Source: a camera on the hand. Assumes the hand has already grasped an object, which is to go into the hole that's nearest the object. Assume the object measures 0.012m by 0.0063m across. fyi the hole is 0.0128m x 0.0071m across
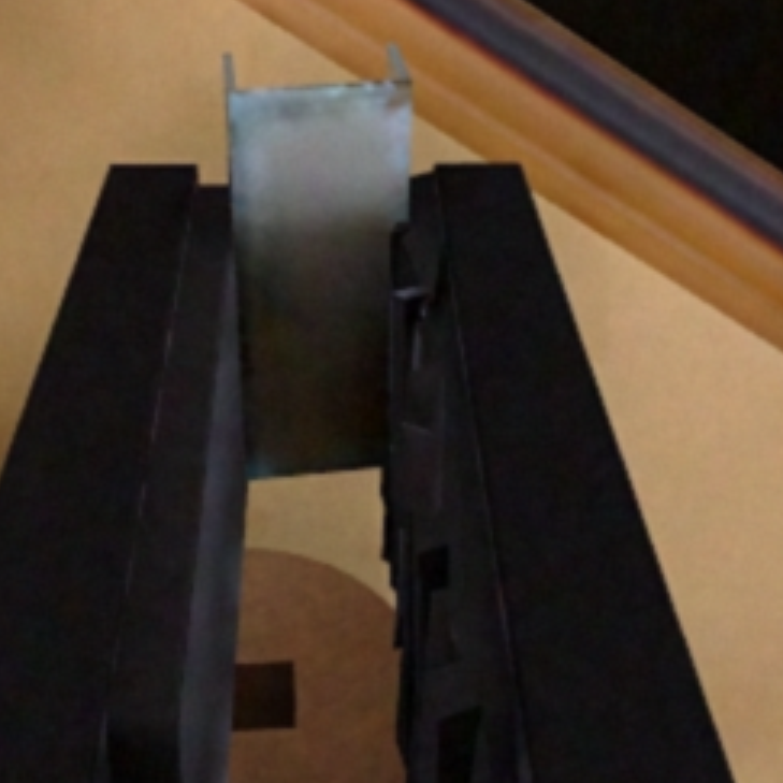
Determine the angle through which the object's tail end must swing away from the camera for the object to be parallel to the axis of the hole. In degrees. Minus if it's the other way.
+4
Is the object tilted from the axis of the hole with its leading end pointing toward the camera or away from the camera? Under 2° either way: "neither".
away
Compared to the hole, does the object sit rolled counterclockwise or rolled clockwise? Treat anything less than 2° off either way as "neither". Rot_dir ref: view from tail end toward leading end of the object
counterclockwise
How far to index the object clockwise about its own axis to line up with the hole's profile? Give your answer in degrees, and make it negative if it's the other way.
+4
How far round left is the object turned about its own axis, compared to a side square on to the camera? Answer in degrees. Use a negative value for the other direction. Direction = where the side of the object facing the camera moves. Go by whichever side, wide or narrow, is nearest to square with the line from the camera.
-7
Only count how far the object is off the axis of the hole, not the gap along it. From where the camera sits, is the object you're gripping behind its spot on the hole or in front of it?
Behind
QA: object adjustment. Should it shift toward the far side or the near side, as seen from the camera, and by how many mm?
Near side, 1.6 mm
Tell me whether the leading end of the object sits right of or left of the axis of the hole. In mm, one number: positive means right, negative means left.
+8.9
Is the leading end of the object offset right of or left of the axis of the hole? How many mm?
right, 8.9 mm
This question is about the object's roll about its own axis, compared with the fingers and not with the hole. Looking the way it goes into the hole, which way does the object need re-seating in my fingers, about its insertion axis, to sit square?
Clockwise
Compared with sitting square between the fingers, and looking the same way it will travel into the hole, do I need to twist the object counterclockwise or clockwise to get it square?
clockwise
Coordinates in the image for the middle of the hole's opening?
[220, 697]
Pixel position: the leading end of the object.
[318, 445]
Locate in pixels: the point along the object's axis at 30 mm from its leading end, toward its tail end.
[315, 107]
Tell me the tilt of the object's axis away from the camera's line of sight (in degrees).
48°
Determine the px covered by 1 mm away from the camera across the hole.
9.5
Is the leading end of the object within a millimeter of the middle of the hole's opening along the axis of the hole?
no
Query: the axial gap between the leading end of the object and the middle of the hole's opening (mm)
24.6 mm
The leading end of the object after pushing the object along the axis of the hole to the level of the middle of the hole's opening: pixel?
[322, 674]
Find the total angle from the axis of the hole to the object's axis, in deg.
4°
